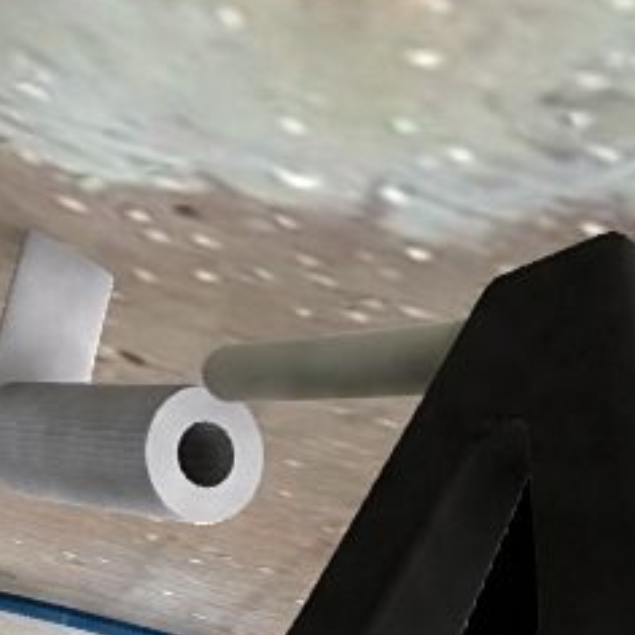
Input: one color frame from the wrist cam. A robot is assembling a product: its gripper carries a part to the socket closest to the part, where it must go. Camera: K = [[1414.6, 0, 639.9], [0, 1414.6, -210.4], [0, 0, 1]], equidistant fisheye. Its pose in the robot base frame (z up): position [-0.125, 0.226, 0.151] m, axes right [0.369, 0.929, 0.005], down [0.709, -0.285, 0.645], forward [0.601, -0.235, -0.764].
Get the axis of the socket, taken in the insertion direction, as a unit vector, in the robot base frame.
[0.27, -0.93, -0.23]

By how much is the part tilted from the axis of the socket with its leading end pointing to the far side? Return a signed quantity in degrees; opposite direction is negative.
5

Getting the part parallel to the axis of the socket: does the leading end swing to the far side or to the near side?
near side

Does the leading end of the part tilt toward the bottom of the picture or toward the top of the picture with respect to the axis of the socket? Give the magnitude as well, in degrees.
1° down

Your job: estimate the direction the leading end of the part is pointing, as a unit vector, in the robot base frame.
[0.35, -0.90, -0.25]
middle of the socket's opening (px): (206, 454)
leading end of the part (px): (227, 373)
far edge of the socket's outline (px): (234, 454)
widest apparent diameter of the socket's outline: 67 px
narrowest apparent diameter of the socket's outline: 57 px
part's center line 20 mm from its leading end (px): (332, 366)
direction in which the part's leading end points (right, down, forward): [-0.71, 0.35, 0.61]
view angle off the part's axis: 29°
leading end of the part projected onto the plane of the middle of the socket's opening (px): (202, 373)
